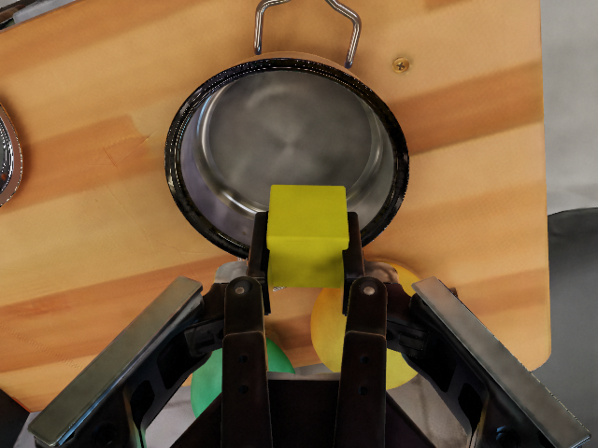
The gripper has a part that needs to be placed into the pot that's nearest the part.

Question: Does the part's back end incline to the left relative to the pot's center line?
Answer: No
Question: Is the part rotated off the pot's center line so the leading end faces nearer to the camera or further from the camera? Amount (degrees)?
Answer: Nearer, 7.3 degrees
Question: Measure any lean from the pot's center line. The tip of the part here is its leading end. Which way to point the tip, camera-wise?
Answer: Away from the camera.
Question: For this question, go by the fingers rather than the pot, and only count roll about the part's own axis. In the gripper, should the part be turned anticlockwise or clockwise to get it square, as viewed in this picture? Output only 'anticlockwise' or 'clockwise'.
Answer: anticlockwise
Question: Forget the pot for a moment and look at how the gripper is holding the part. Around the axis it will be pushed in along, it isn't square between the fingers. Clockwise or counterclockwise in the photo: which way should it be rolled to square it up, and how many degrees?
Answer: counterclockwise, 2.0 degrees
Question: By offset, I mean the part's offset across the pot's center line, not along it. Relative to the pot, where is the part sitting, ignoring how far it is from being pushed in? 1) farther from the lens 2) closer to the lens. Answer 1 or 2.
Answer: 1
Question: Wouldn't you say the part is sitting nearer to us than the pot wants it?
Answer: No
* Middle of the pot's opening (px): (285, 179)
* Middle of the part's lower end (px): (307, 210)
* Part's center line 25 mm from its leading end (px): (306, 256)
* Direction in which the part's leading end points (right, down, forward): [0.02, -0.72, 0.70]
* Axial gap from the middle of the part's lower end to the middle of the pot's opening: 0.71 cm
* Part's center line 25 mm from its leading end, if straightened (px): (305, 250)
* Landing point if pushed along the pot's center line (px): (307, 200)
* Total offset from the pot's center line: 1.38 cm
